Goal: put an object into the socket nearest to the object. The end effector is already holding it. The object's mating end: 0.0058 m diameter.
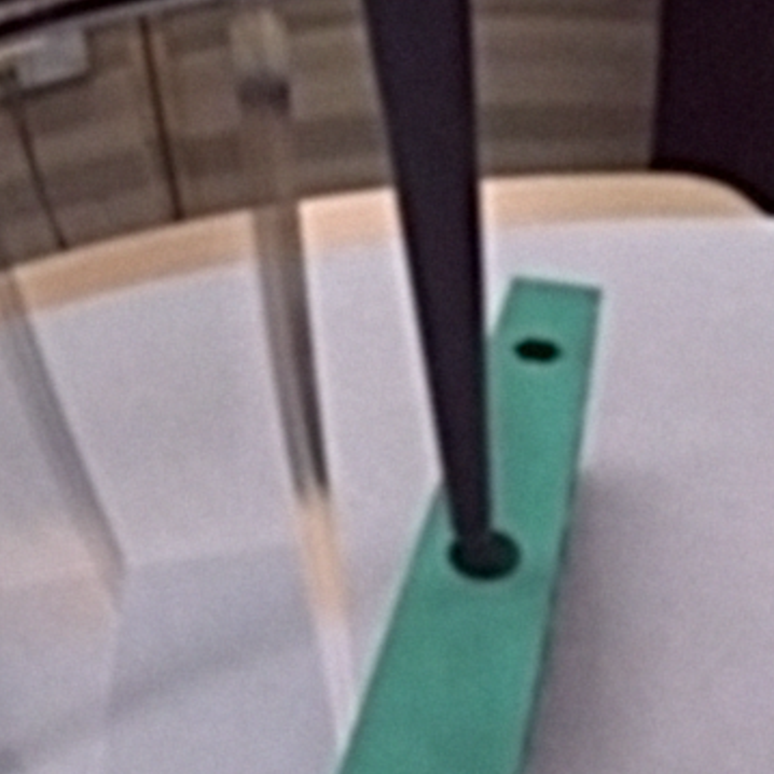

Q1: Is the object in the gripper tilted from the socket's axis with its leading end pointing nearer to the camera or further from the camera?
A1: further
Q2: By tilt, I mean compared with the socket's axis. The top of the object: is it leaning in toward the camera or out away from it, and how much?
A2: In toward the camera, 5 degrees
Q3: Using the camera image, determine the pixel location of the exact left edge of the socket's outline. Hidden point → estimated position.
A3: (446, 552)
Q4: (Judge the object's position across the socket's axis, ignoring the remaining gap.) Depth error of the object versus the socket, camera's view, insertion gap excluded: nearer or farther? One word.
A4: nearer
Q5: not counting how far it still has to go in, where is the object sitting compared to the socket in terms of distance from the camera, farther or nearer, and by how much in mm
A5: nearer, 2.3 mm
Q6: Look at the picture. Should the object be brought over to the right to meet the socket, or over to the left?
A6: right
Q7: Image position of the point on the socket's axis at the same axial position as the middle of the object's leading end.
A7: (485, 520)
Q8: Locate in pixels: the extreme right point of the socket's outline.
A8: (522, 555)
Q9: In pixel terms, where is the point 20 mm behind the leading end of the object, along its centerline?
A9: (457, 379)
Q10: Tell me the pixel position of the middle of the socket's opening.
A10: (484, 553)
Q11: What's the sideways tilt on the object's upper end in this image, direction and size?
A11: Left, 4°
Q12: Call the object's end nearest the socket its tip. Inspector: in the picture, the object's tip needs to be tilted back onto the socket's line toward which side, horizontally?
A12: Left
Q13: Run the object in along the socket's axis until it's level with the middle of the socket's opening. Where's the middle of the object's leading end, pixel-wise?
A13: (471, 569)
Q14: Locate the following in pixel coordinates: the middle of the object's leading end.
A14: (472, 536)
